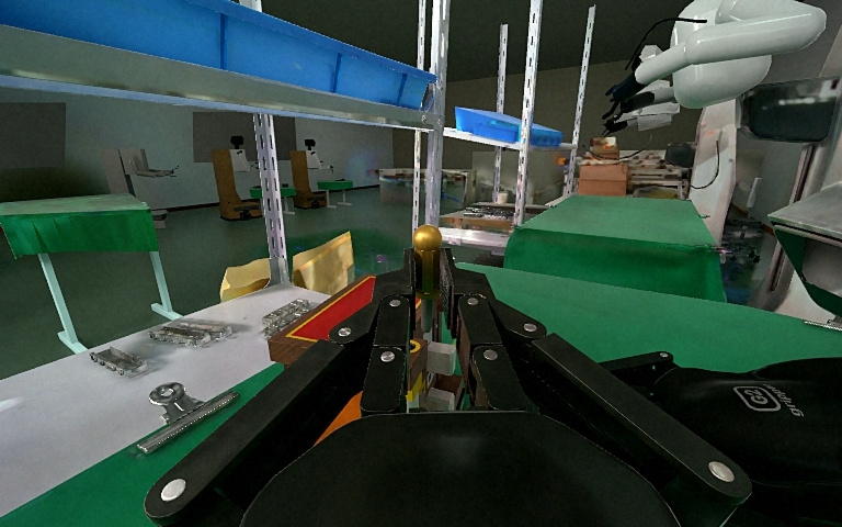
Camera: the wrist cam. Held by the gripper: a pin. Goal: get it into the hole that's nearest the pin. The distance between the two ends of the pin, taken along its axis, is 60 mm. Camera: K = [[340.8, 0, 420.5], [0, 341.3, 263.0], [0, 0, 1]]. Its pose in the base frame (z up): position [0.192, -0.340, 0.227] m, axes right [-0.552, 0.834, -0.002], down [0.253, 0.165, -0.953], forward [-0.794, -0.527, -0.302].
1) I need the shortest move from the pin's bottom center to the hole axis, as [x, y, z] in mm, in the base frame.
[2.5, -10.2, 0.0]

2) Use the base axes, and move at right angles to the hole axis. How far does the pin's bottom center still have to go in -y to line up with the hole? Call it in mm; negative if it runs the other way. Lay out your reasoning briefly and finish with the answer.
Move right ≈ -9.8 mm, along [-0.56, 0.83, 0.00]
Move away from the camera ≈ 3.7 mm, along [-0.83, -0.56, 0.00]
y: -9.8 × 0.83 + 3.7 × -0.56 = -10.2 mm
Answer: 10.2

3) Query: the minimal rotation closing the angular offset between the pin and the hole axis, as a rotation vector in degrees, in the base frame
[5, -8, 0]

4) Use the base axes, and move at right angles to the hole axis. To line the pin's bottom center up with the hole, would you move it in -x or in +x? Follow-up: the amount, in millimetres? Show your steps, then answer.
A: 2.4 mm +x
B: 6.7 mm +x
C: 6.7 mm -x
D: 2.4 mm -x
Move right ≈ -9.8 mm, along [-0.56, 0.83, 0.00]
Move away from the camera ≈ 3.7 mm, along [-0.83, -0.56, 0.00]
x: -9.8 × -0.56 + 3.7 × -0.83 = 2.4 mm
Answer: A

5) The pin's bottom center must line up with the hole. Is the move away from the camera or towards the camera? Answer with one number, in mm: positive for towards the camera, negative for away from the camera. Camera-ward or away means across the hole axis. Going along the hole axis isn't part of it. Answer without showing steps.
-3.7

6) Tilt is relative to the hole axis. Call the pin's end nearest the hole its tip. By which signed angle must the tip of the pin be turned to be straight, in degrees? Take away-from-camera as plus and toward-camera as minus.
-9°

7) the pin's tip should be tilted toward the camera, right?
yes
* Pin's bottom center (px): [426, 330]
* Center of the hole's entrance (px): [408, 346]
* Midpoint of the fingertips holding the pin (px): [426, 264]
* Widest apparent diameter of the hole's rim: 13 px
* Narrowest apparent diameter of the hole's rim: 7 px
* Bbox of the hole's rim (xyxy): [402, 343, 415, 349]
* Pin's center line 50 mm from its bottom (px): [427, 245]
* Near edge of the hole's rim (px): [408, 349]
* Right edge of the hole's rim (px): [415, 346]
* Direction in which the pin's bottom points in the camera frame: [0.00, 0.89, 0.45]
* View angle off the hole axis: 59°
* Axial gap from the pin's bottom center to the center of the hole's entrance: 11.6 mm
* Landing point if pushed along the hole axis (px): [426, 349]
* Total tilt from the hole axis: 9°
